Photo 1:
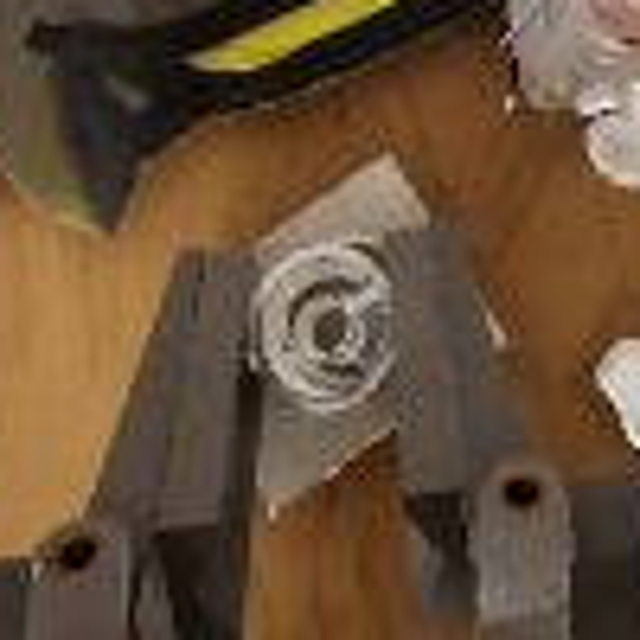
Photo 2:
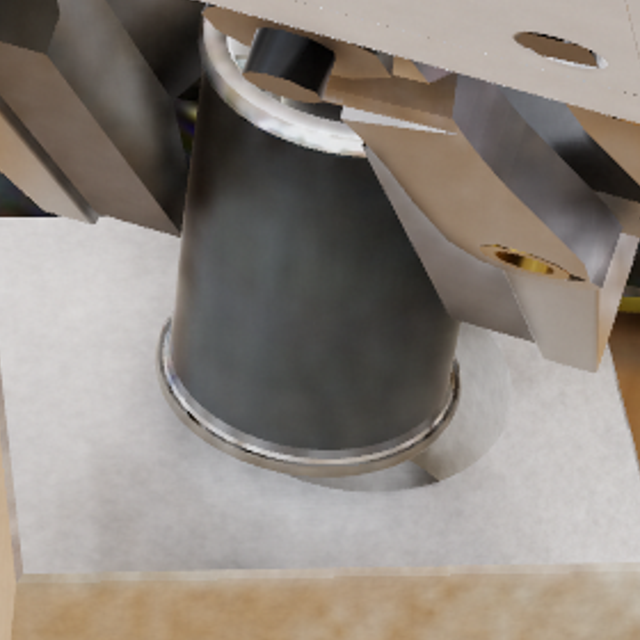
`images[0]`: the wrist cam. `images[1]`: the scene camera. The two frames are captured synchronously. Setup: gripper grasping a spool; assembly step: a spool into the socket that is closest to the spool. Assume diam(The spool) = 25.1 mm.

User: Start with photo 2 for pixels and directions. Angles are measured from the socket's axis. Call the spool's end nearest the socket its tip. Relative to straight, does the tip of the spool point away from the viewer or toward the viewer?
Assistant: toward

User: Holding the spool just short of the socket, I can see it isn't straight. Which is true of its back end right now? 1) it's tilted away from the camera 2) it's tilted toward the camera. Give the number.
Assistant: 1

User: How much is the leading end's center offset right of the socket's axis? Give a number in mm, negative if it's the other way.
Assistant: -3.9

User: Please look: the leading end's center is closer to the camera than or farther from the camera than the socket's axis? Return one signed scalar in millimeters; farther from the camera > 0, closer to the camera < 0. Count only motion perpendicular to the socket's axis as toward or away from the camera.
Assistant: -3.1

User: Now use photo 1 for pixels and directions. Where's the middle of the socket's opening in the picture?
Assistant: [348, 308]

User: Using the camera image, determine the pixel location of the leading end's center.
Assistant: [333, 332]

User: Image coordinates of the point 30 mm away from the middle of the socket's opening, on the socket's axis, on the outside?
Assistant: [345, 308]

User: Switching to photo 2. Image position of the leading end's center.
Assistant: [307, 373]

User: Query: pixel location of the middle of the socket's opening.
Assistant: [354, 377]

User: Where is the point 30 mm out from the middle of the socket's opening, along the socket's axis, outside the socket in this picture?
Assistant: [400, 102]

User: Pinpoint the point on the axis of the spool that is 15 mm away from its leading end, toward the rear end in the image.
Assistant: [329, 231]

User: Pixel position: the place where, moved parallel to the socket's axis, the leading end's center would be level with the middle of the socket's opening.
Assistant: [304, 395]

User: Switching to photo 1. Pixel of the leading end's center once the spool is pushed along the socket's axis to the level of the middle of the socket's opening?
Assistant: [334, 332]

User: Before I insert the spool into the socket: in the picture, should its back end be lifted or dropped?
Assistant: Dropped

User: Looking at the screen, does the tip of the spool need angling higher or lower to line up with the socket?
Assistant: Higher

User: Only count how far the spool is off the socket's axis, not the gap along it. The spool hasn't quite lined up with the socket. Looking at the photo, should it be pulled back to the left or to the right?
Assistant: It should be pulled back to the right.

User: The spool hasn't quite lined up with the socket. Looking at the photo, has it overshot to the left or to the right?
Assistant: It has overshot to the left.
